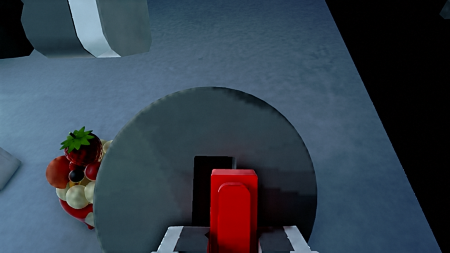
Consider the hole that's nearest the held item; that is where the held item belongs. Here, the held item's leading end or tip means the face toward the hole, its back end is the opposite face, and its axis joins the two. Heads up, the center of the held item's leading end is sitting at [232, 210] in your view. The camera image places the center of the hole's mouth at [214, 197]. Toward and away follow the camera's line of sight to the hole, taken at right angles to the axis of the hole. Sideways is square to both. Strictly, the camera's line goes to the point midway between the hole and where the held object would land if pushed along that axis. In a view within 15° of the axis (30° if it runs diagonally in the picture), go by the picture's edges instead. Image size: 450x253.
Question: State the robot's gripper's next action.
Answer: Swing the held item's back end 10° right, pivoting on its leading end. Move the held item 3.6 mm left and 7.2 mm closer to the camera. Then push it straight in.
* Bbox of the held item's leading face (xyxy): [211, 169, 254, 251]
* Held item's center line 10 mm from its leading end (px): [233, 221]
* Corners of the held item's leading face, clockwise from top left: [212, 169], [254, 169], [253, 251], [211, 251]
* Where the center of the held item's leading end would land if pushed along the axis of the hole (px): [231, 208]
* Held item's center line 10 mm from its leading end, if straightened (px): [238, 219]
